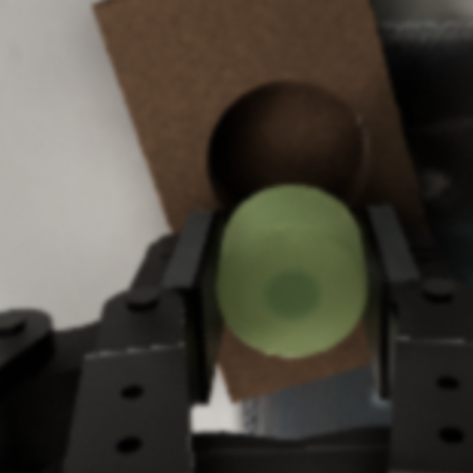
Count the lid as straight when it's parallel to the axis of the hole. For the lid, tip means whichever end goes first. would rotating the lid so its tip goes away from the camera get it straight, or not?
yes
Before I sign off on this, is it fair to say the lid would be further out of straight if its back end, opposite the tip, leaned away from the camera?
Yes
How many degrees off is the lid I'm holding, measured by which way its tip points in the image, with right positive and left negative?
4°
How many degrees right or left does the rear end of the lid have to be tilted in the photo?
4° right.
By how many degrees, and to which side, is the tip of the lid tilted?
4° to the right
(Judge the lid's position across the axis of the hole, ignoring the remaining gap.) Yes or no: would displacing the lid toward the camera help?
Yes
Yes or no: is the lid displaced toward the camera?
No
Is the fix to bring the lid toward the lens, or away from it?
Toward the lens, 17.3 mm.
